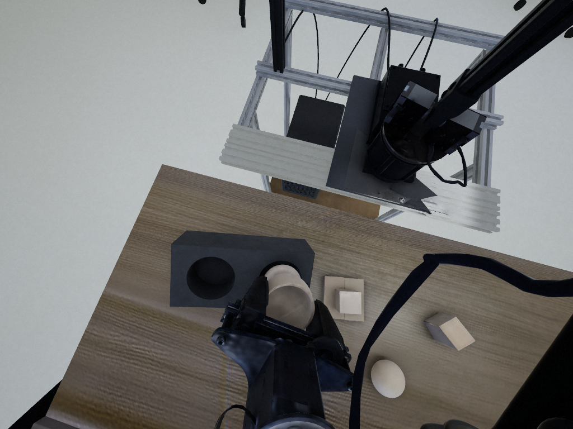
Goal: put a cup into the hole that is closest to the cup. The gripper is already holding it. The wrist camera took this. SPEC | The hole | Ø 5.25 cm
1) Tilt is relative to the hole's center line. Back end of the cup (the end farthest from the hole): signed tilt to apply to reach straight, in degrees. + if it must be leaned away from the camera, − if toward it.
7°
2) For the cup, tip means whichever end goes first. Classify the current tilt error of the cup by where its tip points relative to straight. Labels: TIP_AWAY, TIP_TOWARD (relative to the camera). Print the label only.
TIP_AWAY
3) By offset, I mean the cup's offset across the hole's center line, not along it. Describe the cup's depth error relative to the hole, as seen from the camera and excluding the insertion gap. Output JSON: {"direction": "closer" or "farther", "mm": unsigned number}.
{"direction": "closer", "mm": 5.5}
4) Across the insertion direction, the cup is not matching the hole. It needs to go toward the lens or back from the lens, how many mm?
Back from the lens, 5.5 mm.
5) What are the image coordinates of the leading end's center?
x=281, y=283
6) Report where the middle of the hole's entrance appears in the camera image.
x=280, y=281
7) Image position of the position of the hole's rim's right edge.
x=301, y=276
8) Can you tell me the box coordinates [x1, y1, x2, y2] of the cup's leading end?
[262, 264, 300, 301]
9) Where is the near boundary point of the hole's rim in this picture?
x=275, y=261
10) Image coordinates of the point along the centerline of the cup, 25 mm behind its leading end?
x=284, y=293
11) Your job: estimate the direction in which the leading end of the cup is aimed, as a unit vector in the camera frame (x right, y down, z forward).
[-0.11, -0.08, 0.99]
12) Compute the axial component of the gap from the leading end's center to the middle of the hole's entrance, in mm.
13.6
